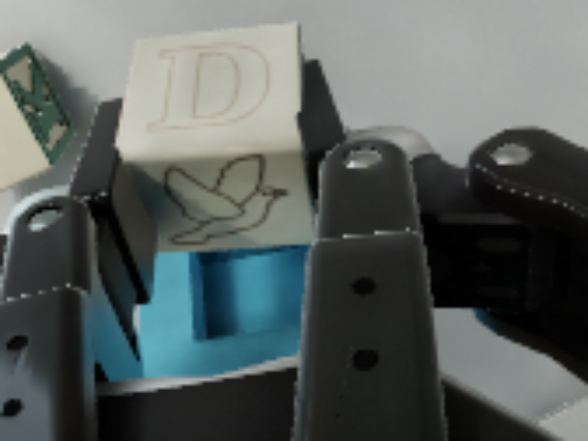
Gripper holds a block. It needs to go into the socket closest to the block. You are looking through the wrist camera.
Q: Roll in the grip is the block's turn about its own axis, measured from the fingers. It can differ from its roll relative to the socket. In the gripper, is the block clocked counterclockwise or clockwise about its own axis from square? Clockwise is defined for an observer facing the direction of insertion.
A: Clockwise
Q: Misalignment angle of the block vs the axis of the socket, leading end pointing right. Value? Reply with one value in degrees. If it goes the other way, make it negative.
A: 0
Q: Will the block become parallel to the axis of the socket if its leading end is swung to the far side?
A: No
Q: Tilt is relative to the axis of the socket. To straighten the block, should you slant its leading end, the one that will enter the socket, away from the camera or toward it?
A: toward
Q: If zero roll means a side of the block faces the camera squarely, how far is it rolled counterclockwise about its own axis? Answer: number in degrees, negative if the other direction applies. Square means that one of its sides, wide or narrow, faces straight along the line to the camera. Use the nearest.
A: -14
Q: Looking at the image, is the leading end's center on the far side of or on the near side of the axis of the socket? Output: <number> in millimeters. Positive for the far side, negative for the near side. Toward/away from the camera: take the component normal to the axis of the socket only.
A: 3.3
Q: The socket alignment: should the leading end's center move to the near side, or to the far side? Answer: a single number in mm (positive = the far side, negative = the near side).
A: -3.3
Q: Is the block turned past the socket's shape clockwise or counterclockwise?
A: clockwise
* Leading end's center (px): (240,189)
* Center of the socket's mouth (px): (261,270)
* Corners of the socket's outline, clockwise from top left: (187,231), (321,203), (347,312), (193,342)
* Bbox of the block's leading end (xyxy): [158, 127, 320, 257]
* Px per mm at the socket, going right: 4.6
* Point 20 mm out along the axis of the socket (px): (244,209)
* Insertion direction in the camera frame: [0.17, 0.75, 0.64]
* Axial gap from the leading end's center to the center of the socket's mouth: 22.4 mm
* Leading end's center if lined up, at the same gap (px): (241,201)
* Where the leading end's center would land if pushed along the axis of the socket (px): (259,258)
